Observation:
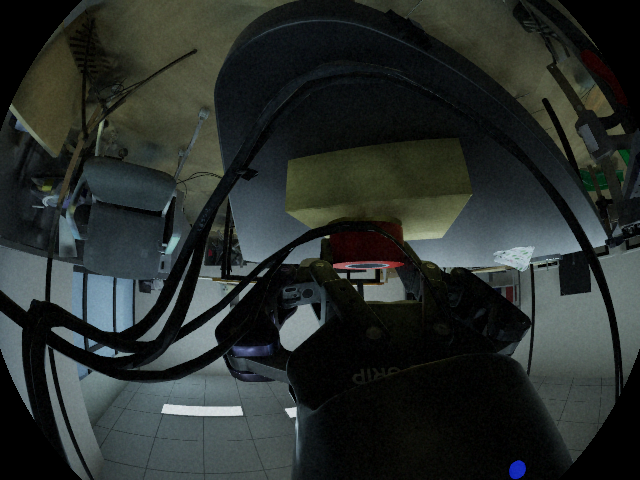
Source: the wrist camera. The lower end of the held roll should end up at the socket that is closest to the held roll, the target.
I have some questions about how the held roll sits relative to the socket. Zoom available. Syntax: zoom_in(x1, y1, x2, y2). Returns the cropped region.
zoom_in(280, 150, 430, 300)
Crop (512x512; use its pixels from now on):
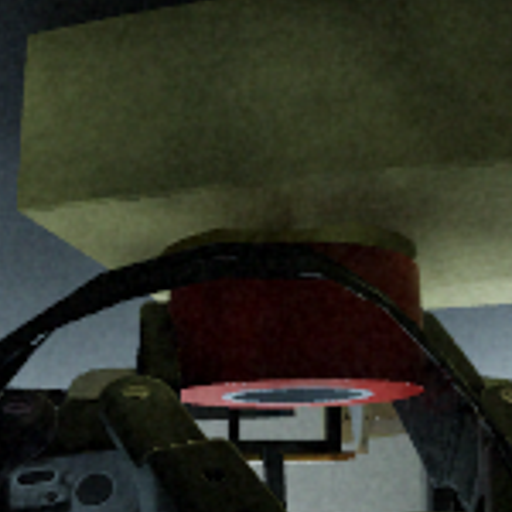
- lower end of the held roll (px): [294, 277]
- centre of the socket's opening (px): [287, 260]
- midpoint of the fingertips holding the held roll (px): [284, 340]
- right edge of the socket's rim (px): [416, 256]
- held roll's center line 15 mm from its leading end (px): [296, 349]
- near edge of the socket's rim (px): [285, 220]
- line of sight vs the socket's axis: 75 degrees
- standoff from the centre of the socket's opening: 2.7 mm
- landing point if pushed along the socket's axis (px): [293, 264]
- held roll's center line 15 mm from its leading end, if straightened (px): [296, 349]
